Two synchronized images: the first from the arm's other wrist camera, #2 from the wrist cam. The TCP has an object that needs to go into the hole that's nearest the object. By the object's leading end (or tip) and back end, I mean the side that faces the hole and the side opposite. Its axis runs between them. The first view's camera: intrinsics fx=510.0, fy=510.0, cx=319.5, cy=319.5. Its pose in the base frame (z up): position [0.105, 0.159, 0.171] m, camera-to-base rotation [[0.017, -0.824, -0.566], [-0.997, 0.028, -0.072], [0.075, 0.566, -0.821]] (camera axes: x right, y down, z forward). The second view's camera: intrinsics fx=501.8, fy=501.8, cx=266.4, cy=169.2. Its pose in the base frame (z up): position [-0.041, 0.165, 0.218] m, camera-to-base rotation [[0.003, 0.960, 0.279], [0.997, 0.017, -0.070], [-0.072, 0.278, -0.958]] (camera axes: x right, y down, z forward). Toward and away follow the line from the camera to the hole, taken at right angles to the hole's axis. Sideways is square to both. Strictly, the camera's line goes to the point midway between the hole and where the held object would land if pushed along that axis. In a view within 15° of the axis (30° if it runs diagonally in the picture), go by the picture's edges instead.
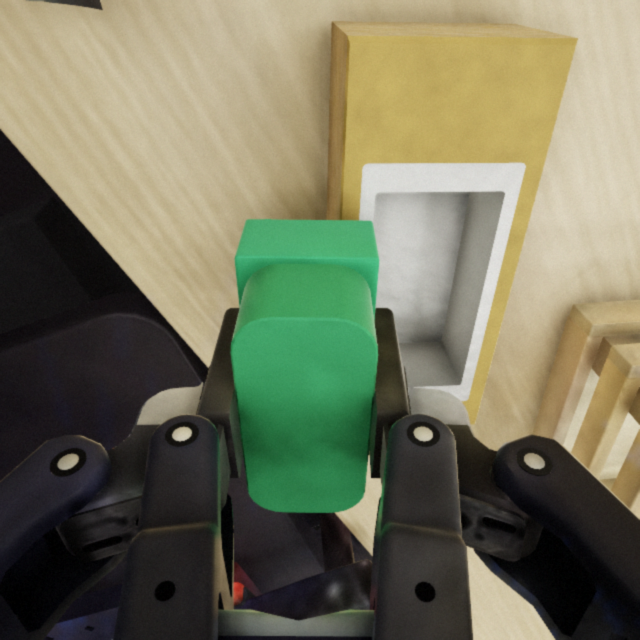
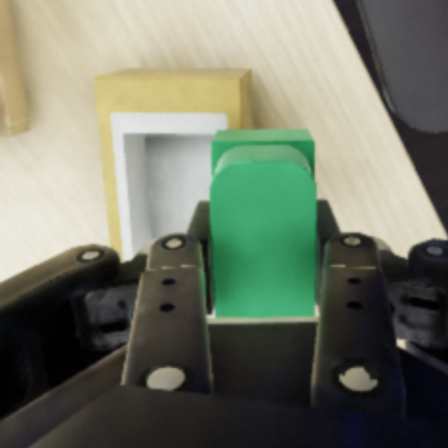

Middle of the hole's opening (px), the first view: [424, 301]
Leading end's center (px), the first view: [309, 324]
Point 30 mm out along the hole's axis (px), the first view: [454, 369]
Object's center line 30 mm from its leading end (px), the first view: [306, 401]
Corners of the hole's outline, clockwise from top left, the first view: [375, 192], [505, 191], [460, 385], [359, 389]
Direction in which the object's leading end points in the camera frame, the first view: [0.01, -0.59, 0.81]
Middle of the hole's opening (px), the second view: [174, 221]
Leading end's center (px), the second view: [263, 218]
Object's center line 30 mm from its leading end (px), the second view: [264, 254]
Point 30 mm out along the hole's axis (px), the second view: [149, 258]
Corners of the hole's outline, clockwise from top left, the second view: [122, 132], [216, 134], [222, 302], [136, 299]
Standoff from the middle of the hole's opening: 4.4 mm
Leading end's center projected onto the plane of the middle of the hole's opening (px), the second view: [264, 213]
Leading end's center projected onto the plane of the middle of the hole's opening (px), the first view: [308, 315]
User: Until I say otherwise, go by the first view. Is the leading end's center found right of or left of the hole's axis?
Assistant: Left
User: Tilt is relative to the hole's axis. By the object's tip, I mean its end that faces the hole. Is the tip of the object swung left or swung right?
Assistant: It's swung right.
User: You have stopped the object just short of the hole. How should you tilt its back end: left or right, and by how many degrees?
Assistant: Right, 5°
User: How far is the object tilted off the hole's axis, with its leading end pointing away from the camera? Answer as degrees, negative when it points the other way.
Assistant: 0
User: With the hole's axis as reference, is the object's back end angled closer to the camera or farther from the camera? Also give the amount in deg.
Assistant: 0°
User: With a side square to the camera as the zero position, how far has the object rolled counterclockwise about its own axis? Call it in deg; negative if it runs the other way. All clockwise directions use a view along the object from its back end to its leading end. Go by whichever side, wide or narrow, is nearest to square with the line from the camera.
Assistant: 2
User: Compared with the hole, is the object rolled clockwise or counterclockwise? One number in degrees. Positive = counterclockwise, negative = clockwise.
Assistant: 1
